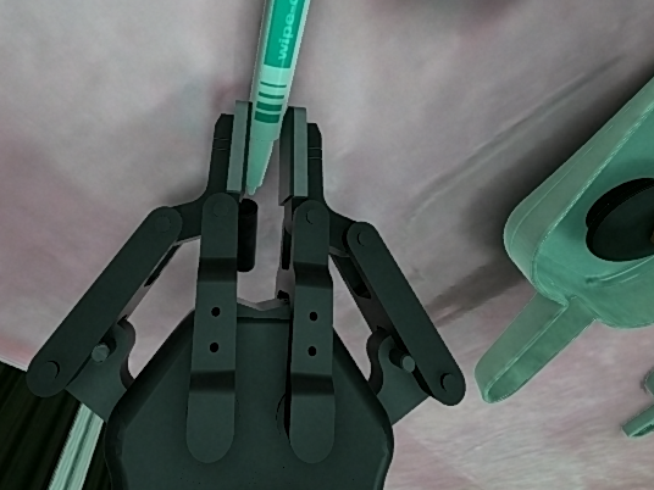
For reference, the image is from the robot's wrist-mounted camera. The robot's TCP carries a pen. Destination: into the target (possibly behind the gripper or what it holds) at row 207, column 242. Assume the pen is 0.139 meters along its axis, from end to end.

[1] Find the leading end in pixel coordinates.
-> [250, 194]

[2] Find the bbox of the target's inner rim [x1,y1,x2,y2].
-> [231, 200, 254, 214]

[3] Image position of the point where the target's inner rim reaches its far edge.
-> [242, 200]

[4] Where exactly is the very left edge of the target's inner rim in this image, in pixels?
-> [231, 207]

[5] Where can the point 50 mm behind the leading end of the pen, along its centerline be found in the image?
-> [267, 106]

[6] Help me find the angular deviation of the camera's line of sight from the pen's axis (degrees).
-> 51°

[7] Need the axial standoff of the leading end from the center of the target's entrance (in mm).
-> 6.6 mm

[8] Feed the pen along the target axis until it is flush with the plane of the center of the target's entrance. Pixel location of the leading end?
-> [250, 204]

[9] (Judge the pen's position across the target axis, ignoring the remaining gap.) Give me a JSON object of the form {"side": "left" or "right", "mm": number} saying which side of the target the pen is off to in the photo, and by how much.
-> {"side": "right", "mm": 4.2}

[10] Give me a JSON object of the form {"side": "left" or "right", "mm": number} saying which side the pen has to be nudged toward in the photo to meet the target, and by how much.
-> {"side": "left", "mm": 4.2}

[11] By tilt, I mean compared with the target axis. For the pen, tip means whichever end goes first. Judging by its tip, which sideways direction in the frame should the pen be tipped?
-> Right

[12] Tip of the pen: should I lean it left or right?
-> Right.

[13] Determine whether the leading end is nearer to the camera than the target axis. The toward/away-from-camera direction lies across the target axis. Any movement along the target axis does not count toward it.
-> No

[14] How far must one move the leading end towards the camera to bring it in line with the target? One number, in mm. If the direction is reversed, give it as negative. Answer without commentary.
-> 2.5

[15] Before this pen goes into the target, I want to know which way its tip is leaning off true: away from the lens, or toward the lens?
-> Away from the lens

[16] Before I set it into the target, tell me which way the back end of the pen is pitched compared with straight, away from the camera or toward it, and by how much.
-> Toward the camera by 3°
